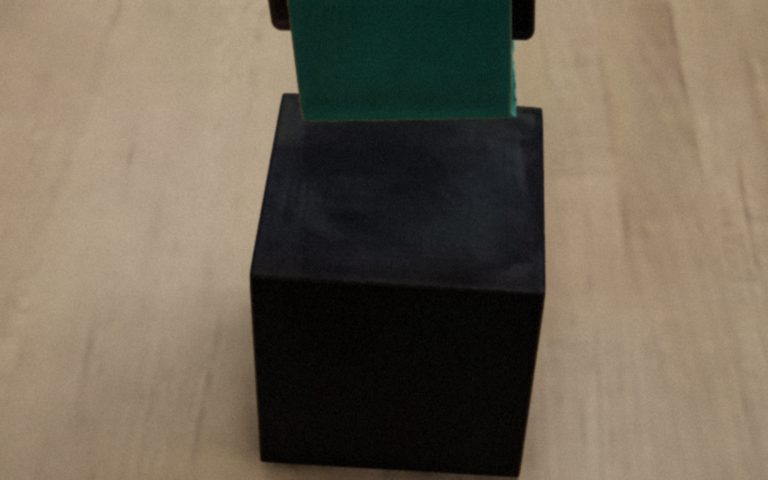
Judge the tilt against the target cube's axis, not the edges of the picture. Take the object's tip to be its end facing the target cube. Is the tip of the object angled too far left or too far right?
Too far right
